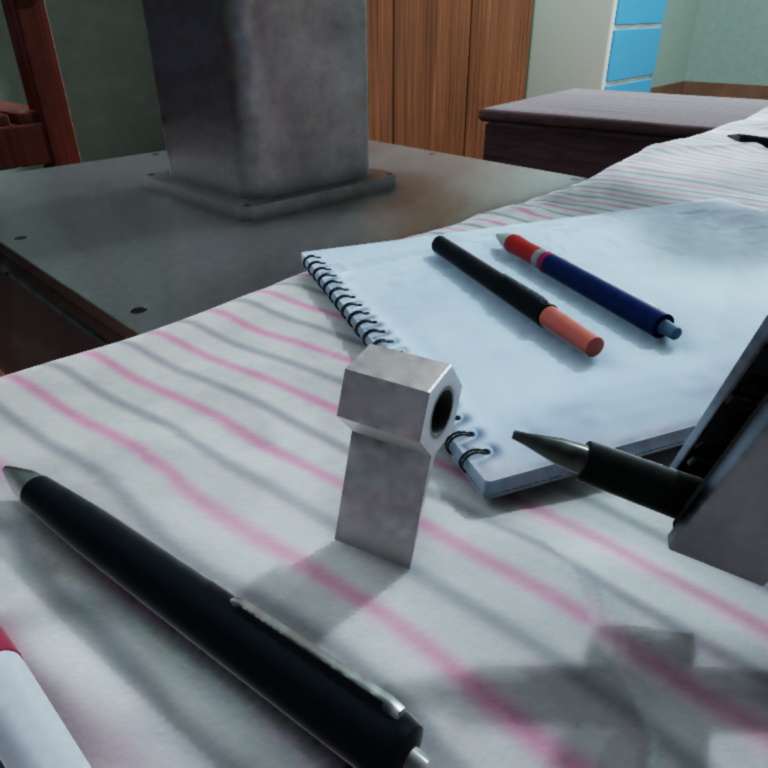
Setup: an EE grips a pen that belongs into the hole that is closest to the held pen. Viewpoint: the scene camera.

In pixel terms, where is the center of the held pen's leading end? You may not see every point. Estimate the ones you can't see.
(513, 434)
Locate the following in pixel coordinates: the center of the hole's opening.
(442, 412)
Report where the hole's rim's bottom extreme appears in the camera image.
(435, 435)
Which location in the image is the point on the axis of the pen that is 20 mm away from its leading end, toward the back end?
(599, 466)
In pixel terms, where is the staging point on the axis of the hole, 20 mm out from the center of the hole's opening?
(523, 436)
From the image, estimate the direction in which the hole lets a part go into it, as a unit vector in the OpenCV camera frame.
[-0.86, -0.25, 0.44]
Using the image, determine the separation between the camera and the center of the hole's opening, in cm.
15.3 cm
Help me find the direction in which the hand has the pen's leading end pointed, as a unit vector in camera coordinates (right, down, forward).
[-0.93, -0.34, 0.12]
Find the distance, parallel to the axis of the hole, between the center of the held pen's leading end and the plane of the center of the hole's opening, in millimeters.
18 mm
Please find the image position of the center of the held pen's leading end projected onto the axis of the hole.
(513, 433)
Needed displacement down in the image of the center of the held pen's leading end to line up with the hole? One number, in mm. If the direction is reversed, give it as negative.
0
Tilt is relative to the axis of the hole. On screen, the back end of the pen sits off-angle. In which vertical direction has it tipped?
Down
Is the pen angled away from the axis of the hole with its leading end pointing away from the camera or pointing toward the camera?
Toward
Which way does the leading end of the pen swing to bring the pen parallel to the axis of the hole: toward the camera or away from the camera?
Away
